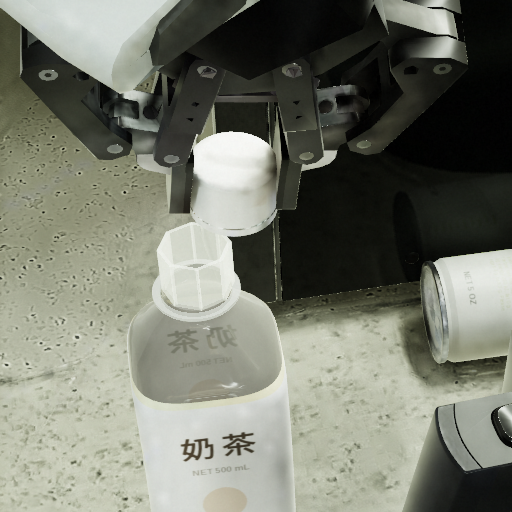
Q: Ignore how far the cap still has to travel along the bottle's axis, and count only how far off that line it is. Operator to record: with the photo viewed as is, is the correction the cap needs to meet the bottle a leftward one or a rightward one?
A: Leftward
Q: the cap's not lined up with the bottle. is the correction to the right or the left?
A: to the left
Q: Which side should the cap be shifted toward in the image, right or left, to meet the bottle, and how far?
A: Left, 14.8 mm
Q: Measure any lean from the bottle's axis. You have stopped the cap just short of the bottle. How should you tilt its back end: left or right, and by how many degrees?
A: Left, 3°
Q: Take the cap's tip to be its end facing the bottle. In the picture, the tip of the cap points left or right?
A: left
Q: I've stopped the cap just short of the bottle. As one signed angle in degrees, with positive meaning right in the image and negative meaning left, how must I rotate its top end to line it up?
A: -3°
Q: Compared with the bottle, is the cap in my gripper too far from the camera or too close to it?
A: It's too far from the camera.
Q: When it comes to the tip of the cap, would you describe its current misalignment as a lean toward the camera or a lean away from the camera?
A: Away
